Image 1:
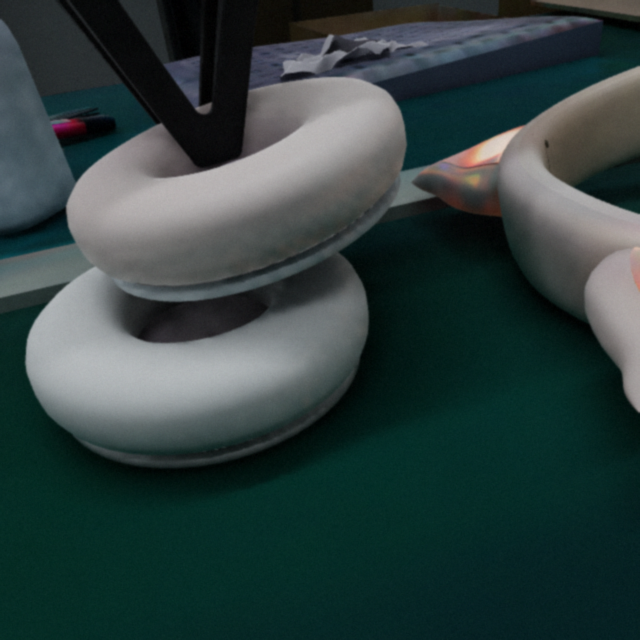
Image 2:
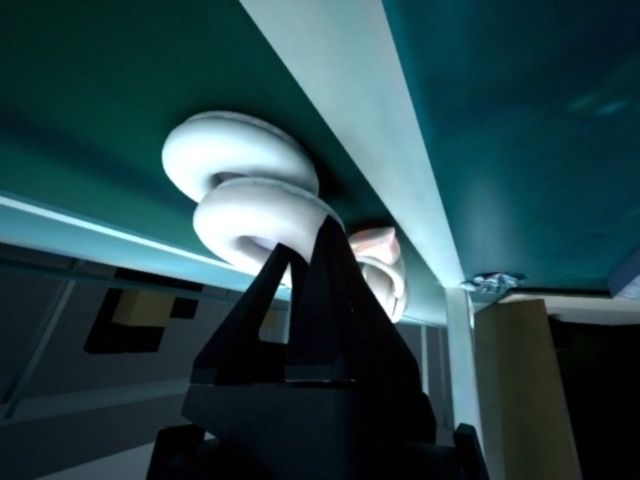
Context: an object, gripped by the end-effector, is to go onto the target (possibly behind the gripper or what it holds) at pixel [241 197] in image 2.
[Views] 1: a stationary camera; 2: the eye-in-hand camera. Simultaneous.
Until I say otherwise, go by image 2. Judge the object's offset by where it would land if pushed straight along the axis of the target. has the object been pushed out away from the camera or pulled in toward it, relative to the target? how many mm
pushed out away from the camera, 2.0 mm
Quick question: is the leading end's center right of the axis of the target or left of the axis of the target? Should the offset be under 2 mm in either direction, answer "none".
right
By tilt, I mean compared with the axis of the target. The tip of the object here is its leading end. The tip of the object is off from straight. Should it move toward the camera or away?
toward
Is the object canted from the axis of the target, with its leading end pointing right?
yes
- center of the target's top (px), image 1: (192, 289)
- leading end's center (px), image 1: (253, 215)
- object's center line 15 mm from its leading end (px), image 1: (236, 168)
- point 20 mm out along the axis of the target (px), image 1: (176, 222)
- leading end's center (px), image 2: (279, 224)
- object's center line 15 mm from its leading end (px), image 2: (273, 243)
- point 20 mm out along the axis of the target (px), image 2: (234, 225)
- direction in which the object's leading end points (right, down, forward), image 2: [0.20, -0.86, 0.47]
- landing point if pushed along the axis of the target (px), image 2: (282, 209)
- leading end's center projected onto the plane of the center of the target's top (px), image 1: (259, 248)
